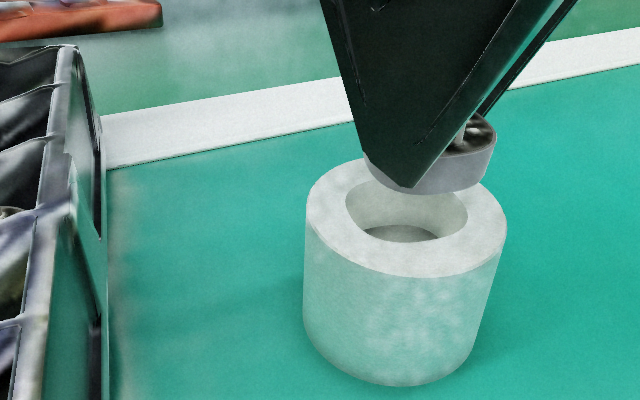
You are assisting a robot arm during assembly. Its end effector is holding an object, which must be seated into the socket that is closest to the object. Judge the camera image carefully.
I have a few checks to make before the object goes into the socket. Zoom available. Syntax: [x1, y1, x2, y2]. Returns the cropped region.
[270, 80, 510, 320]
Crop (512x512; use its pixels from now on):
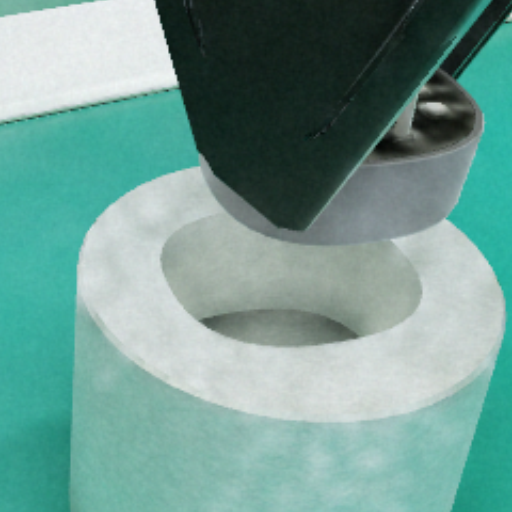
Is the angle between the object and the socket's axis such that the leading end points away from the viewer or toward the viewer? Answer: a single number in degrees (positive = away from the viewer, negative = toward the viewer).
1
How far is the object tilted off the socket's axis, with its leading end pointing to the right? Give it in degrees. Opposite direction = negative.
-1
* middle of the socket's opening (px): x=289, y=270
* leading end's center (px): x=325, y=183
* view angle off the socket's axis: 54 degrees
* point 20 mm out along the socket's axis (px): x=315, y=112
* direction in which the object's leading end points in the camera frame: [-0.05, 0.80, 0.59]
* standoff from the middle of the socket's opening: 11.6 mm
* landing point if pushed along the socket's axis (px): x=310, y=271
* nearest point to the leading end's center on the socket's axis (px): x=304, y=182
